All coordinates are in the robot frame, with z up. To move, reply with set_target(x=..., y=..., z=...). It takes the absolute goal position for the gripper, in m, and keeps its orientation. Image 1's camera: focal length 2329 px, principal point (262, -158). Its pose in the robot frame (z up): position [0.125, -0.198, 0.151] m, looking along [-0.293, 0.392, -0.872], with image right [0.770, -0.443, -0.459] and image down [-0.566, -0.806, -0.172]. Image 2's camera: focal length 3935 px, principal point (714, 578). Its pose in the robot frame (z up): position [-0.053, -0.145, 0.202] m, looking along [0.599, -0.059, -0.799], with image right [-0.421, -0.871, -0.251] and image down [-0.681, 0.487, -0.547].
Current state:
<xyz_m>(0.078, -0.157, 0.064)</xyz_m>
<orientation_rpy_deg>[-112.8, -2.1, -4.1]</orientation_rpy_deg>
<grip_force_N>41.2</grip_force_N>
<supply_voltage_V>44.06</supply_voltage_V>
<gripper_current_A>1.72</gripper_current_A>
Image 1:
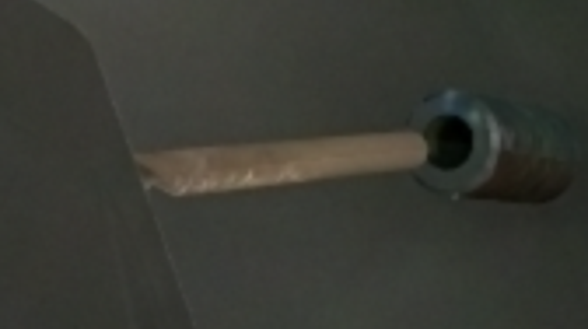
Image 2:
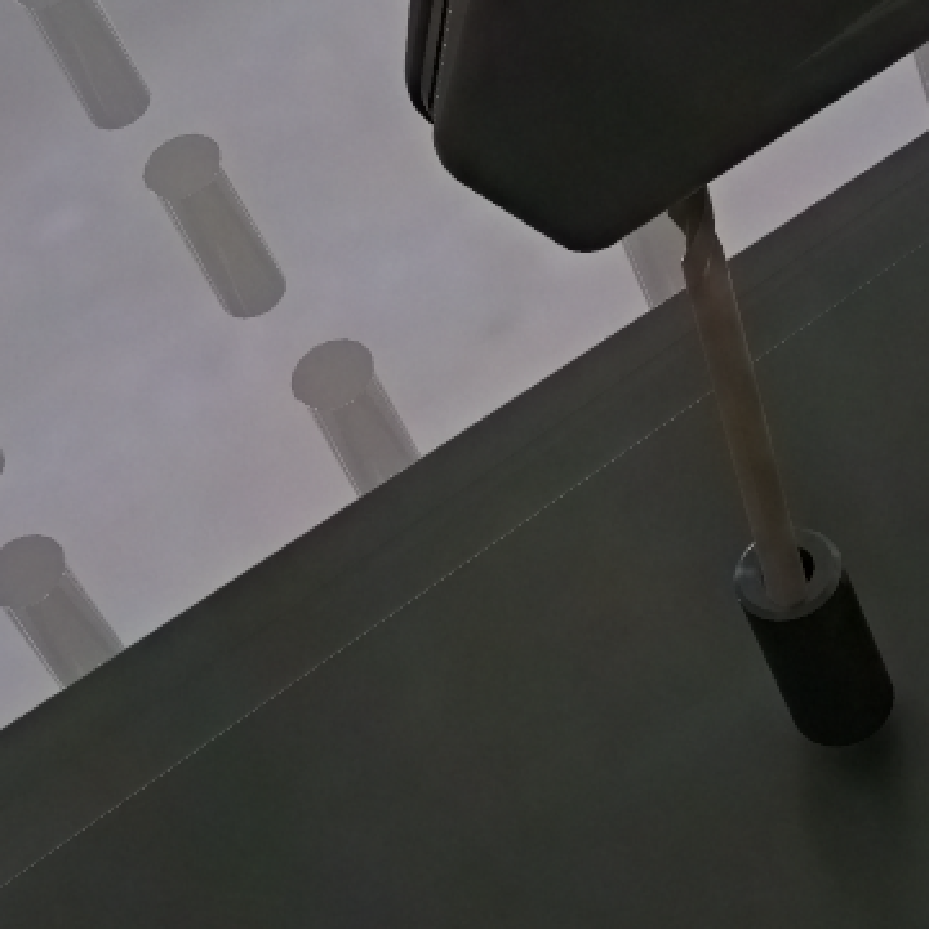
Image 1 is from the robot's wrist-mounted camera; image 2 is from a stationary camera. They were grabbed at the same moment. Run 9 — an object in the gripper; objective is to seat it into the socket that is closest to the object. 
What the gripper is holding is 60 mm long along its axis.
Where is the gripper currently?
(0.078, -0.157, 0.064)
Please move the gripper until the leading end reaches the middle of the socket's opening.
set_target(x=0.080, y=-0.158, z=0.063)
